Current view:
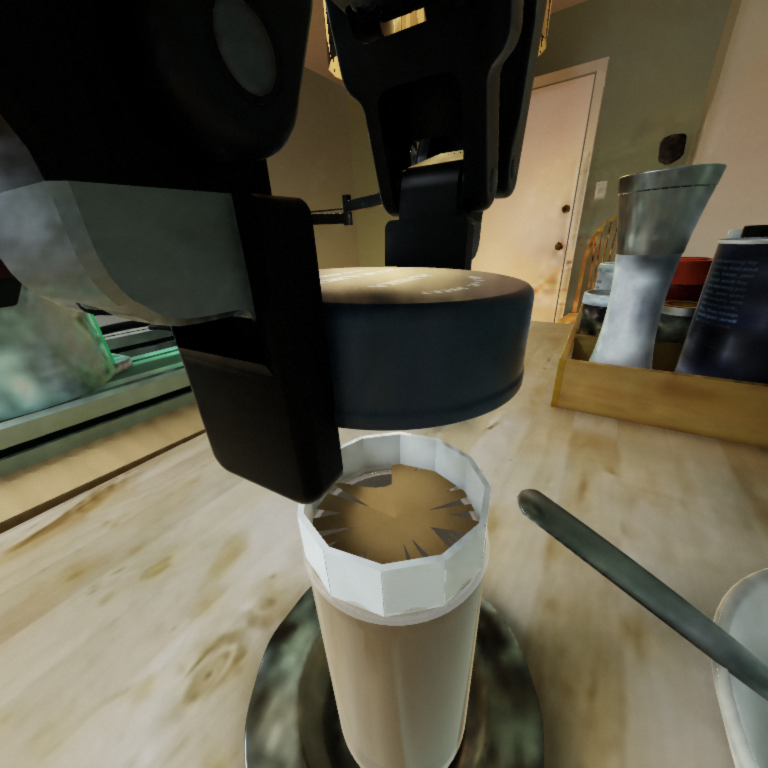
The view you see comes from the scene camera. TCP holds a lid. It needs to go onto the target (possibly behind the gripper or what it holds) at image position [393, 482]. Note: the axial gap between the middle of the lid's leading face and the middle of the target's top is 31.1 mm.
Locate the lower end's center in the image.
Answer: (385, 361)
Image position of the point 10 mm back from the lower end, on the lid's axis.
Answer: (385, 312)
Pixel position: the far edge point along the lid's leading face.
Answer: (384, 328)
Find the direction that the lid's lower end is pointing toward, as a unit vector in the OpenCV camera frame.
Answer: [0.00, 0.91, 0.42]
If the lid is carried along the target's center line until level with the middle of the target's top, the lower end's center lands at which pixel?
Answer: (391, 482)
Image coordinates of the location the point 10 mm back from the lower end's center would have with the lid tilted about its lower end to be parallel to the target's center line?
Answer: (383, 312)
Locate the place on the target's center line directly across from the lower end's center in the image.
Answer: (387, 361)
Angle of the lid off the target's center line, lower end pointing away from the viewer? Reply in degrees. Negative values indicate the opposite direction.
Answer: 1
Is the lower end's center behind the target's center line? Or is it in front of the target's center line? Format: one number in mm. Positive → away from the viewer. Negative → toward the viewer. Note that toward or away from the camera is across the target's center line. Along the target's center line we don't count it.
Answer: 0.3
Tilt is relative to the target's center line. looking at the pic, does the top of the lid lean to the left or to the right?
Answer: right
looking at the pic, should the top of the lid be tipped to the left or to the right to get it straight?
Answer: left
